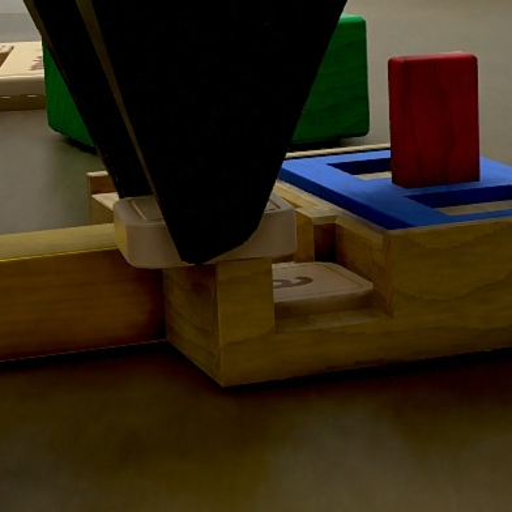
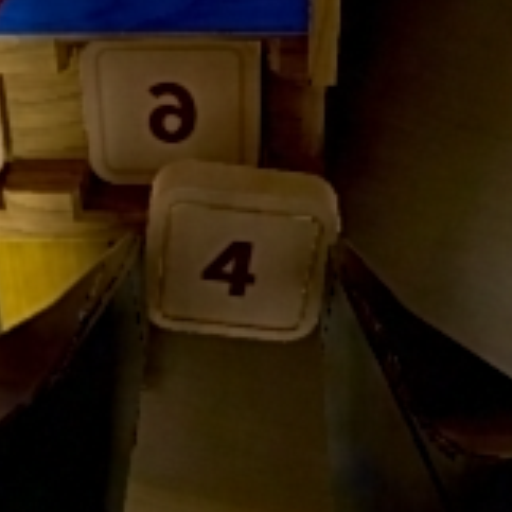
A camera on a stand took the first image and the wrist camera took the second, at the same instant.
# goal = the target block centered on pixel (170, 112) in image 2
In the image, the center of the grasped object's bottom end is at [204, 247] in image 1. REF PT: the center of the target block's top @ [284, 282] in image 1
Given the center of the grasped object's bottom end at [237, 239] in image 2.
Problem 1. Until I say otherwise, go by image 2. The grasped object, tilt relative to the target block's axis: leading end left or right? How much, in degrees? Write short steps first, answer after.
Leading end at [237, 239]
10 mm back along its center line: [236, 279]
If it were straight, that would be at [237, 279]
The difference has a component of 0.9 px left
At about 6.73 px/mm, that's 0.9 / 6.73 = 0.1 mm
Its tail end leans asin(0.1 / 10) = 1° that way, so its leading end points right
=> Right, 1°
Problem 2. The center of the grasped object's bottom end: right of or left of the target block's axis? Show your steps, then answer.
Leading end at [237, 239], target block at [170, 112]
Gap along the axis ≈ 10.1 mm
Pushed straight on, it lands at [238, 203]
Its miss has a component of 72.5 px right
Scale that way ≈ 6.22 px/mm
Offset = 72.5 / 6.22 = 11.7 mm
=> Right
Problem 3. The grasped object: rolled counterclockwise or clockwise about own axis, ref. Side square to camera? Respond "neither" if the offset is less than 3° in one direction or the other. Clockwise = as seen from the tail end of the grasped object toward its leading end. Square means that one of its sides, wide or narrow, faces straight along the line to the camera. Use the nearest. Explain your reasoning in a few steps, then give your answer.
Across its leading end, its midline runs from [148, 229] to [325, 249]
Square to the camera, that would run from [148, 237] to [326, 241]
So it's rolled about 6° clockwise
=> Clockwise
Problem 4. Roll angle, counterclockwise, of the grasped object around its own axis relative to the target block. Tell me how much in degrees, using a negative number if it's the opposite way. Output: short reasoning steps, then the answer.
Across its leading end, its midline runs from [148, 229] to [325, 249]
Matched to the target block, that would run from [148, 238] to [327, 239]
So it's rolled about 8° clockwise
=> -8
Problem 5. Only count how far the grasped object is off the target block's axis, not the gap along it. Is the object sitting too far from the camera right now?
Yes
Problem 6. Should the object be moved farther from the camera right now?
No
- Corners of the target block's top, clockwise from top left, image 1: [184, 276], [330, 258], [388, 289], [232, 308]
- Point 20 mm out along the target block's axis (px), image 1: [278, 171]
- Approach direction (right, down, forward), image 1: [0.04, 0.97, 0.24]
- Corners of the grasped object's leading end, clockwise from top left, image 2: [156, 153], [342, 175], [310, 315], [142, 297]
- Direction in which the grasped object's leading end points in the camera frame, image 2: [0.01, -0.52, 0.86]
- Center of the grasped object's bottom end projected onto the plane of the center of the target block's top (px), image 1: [208, 306]
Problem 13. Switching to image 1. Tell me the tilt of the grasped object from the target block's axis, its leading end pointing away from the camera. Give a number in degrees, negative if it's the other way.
-1
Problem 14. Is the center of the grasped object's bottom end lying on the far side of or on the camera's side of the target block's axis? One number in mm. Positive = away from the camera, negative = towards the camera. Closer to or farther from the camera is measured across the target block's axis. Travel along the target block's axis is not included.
-15.1
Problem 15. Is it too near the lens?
Yes
